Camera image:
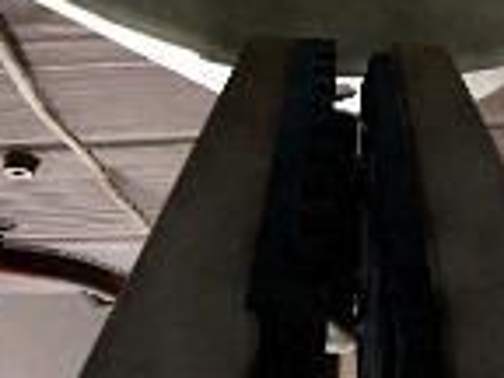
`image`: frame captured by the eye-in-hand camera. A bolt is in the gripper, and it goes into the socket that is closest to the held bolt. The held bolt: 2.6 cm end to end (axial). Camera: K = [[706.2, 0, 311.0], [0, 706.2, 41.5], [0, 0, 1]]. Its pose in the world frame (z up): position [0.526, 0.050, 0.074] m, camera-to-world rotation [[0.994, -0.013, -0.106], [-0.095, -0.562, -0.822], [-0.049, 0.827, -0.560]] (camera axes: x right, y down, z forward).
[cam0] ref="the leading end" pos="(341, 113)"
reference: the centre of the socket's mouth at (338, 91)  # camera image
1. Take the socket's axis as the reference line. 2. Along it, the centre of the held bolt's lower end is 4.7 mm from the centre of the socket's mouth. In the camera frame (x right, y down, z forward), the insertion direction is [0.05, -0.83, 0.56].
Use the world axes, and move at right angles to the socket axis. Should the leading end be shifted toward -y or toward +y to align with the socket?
-y
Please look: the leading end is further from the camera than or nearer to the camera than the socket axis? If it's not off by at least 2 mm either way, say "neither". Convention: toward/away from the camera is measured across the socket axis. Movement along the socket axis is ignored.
nearer
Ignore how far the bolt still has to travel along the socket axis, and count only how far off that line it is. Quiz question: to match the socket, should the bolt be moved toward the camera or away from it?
Away from it
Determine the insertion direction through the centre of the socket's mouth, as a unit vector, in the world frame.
[0.00, 0.00, -1.00]
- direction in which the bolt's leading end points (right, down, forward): [0.06, -0.85, 0.53]
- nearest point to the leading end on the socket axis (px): (337, 124)
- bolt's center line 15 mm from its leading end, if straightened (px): (338, 236)
